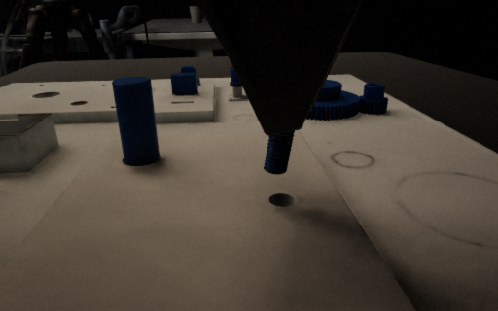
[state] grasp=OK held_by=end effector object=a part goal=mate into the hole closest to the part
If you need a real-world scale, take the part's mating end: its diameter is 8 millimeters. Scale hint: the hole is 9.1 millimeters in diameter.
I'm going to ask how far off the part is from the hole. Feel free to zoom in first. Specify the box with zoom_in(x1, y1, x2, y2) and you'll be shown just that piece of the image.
zoom_in(210, 110, 330, 230)
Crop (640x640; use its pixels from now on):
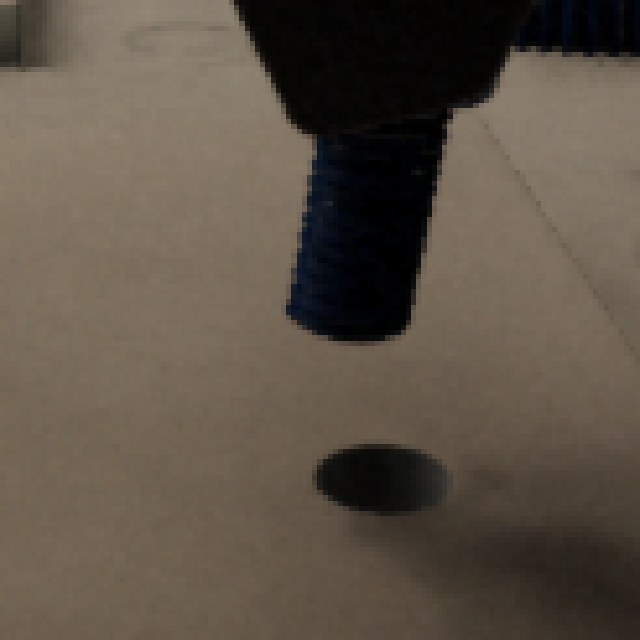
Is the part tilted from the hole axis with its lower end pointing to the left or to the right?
left
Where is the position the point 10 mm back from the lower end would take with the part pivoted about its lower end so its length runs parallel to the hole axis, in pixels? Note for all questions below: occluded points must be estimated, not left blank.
(351, 173)
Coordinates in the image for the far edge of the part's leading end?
(349, 287)
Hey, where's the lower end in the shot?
(348, 315)
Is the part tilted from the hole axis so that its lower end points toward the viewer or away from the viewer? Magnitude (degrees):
2° away
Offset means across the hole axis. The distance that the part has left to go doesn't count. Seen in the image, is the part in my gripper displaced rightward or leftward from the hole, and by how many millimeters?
Leftward, 3 mm
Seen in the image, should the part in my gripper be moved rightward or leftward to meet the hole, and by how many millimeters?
Rightward, 3 mm
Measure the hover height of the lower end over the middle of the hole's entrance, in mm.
13
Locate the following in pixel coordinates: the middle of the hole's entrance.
(384, 477)
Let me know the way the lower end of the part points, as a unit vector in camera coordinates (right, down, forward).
[-0.13, 0.89, 0.44]
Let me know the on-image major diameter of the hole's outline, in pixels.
136
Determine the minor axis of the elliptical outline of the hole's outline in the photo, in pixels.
67
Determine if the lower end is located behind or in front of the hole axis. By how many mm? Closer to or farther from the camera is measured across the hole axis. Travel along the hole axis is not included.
1 mm in front
